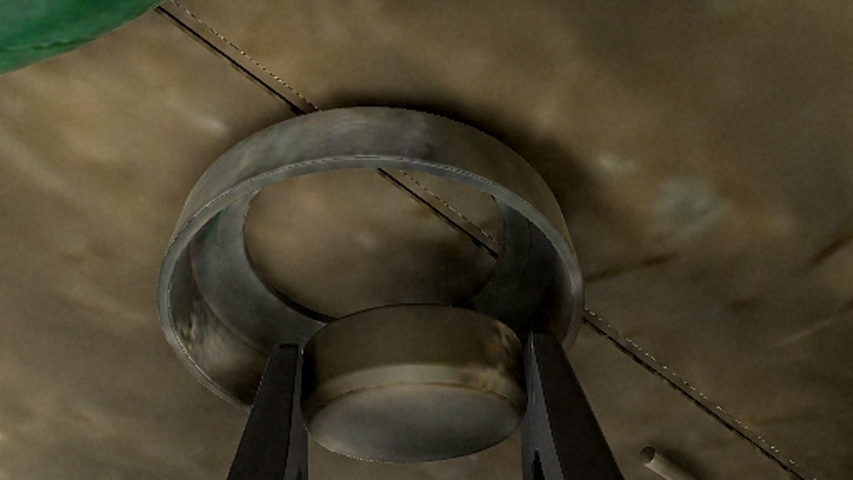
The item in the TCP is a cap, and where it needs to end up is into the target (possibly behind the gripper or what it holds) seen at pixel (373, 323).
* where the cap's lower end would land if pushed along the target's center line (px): [411, 325]
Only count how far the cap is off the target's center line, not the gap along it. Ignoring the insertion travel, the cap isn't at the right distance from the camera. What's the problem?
It's too far from the camera.
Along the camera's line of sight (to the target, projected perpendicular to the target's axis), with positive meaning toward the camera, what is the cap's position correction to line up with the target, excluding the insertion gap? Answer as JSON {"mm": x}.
{"mm": 0.6}
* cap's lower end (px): [412, 355]
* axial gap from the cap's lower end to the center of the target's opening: 5.6 mm
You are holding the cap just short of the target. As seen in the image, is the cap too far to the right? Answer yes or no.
Yes
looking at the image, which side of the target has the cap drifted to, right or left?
right
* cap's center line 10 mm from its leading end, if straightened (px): [413, 413]
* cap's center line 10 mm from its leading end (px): [414, 420]
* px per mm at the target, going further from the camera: 4.4
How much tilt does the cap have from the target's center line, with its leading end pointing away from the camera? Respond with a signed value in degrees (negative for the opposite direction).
-12
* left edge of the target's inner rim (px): [171, 323]
